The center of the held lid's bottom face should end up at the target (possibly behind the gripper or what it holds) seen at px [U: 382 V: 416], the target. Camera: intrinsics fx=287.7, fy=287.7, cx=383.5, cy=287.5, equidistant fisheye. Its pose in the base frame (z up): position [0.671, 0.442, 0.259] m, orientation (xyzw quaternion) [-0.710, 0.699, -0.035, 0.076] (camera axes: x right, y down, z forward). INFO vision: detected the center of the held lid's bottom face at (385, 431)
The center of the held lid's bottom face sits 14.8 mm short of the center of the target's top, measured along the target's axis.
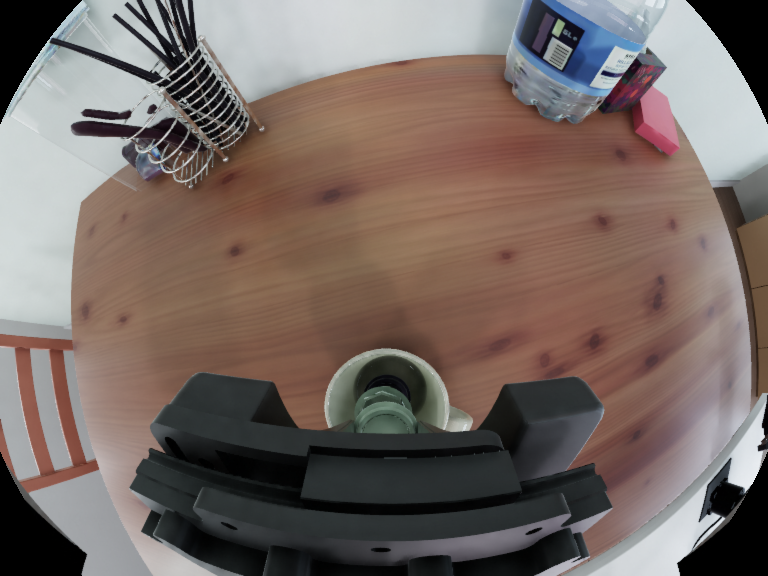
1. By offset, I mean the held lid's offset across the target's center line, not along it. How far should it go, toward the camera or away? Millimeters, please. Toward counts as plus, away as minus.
+4.4 mm

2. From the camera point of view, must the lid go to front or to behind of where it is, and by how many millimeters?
To front, 4.4 mm

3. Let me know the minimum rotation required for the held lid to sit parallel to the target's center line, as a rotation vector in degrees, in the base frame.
[-3, 1, 0]
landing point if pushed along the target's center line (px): (387, 423)
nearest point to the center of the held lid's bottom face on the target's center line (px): (381, 423)

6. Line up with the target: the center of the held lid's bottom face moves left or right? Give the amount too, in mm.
3.3 mm left

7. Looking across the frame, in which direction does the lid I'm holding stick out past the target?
To the right.

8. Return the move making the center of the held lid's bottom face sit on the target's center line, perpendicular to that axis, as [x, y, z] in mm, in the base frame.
[4.9, 2.6, 0.0]

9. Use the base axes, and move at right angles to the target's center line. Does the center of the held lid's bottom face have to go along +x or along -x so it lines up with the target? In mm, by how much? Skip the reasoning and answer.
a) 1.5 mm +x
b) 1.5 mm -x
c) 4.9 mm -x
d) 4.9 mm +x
d
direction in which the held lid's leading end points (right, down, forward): [0.00, 0.14, 0.99]
